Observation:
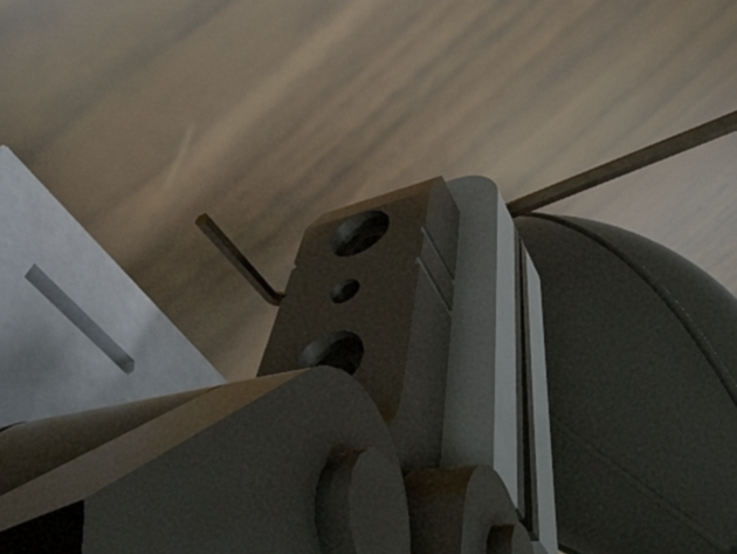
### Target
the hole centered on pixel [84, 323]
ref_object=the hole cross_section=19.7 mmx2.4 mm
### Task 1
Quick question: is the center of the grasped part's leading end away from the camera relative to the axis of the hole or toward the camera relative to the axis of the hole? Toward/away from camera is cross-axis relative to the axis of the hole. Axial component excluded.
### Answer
away
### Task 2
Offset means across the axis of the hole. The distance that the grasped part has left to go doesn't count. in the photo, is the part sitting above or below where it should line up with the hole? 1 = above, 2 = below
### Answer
1
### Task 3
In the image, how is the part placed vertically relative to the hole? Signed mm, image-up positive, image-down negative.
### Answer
+1 mm
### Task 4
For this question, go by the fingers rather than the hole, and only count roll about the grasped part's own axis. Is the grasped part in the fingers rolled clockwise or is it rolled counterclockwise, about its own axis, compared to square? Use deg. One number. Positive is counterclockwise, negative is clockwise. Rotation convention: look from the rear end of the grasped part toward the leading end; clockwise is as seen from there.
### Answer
10
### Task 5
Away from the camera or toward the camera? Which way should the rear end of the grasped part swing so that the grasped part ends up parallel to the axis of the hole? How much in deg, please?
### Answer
10° toward
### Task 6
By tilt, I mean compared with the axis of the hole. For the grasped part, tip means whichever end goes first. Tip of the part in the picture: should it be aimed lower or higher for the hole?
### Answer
higher
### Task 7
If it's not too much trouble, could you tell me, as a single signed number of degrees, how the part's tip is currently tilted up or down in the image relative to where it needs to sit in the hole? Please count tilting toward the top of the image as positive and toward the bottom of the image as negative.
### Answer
-5°
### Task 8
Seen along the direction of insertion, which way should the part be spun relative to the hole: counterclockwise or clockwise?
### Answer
It should be spun clockwise.
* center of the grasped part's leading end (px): (234,269)
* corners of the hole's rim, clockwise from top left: (34,263), (137,363), (130,377), (24,276)
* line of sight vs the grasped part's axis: 64°
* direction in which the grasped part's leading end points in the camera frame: [-0.86, 0.36, 0.37]
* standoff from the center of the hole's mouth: 18 mm
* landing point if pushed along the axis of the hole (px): (136,300)
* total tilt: 11°
